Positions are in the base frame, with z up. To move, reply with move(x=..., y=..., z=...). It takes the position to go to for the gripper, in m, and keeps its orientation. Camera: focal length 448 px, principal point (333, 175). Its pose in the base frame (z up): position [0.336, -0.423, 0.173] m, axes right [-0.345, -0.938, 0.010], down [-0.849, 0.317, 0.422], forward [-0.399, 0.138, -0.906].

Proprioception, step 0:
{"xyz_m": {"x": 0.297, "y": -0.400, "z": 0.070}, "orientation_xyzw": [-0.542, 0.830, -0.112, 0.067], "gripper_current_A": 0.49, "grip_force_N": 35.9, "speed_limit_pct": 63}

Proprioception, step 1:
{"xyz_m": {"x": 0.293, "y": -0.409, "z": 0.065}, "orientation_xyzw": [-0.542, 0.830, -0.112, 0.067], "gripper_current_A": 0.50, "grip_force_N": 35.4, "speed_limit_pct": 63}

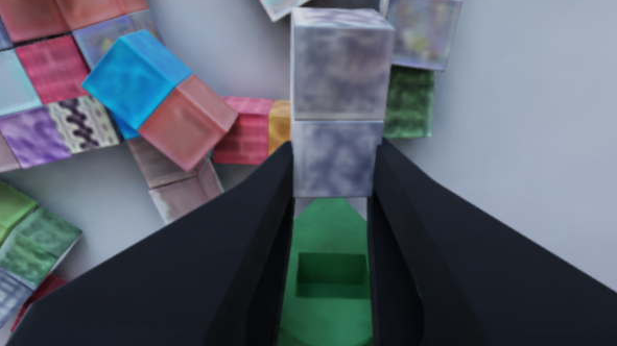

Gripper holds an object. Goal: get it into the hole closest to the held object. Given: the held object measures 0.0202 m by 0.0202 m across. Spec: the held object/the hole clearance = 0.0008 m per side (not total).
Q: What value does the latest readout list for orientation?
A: [-0.542, 0.830, -0.112, 0.067]
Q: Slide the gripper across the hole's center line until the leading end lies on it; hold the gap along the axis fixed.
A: move(x=0.292, y=-0.411, z=0.059)
